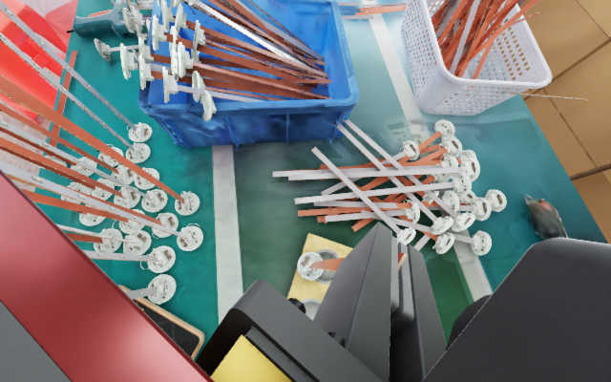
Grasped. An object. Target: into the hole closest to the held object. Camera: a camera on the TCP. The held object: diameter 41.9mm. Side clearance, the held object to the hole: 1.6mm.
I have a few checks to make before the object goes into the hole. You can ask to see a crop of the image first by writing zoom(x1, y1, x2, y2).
zoom(260, 220, 370, 330)
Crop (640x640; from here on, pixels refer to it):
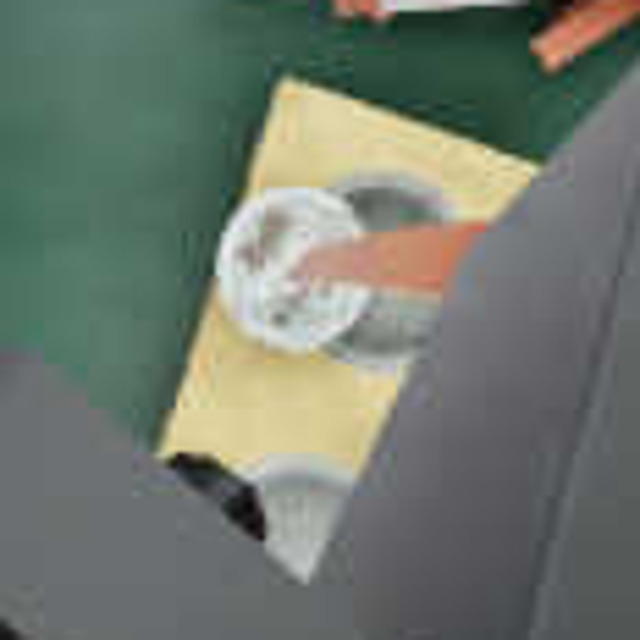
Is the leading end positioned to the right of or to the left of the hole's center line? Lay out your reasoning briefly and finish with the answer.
Leading end at (294, 266), hole at (382, 268)
Gap along the axis ≈ 3.1 mm
Pushed straight in, it lands at (293, 266)
Its miss has a component of 89.2 px left
Scale that way ≈ 3.58 px/mm
Offset = 89.2 / 3.58 = 24.9 mm
=> left
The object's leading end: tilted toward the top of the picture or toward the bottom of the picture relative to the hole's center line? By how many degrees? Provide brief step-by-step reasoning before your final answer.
Leading end at (294, 266)
50 mm back along its center line: (311, 267)
If it were straight, that would be at (315, 265)
The difference has a component of 1.8 px toward the bottom of the picture
At about 4.46 px/mm, that's 1.8 / 4.46 = 0.4 mm
Its rear end leans asin(0.4 / 50) = 0° that way
=> 0°
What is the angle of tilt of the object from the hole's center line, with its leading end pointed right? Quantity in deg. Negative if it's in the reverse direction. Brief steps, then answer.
Leading end at (294, 266)
50 mm back along its center line: (311, 267)
If it were straight, that would be at (315, 265)
The difference has a component of 3.8 px left
At about 4.19 px/mm, that's 3.8 / 4.19 = 0.9 mm
Its rear end leans asin(0.9 / 50) = 1° that way, so its leading end points right
=> 1
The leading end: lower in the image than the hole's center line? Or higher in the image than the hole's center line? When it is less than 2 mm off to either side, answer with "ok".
ok
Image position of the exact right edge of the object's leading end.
(370, 266)
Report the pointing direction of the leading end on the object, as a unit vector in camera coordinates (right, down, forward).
[-0.06, 0.32, 0.95]
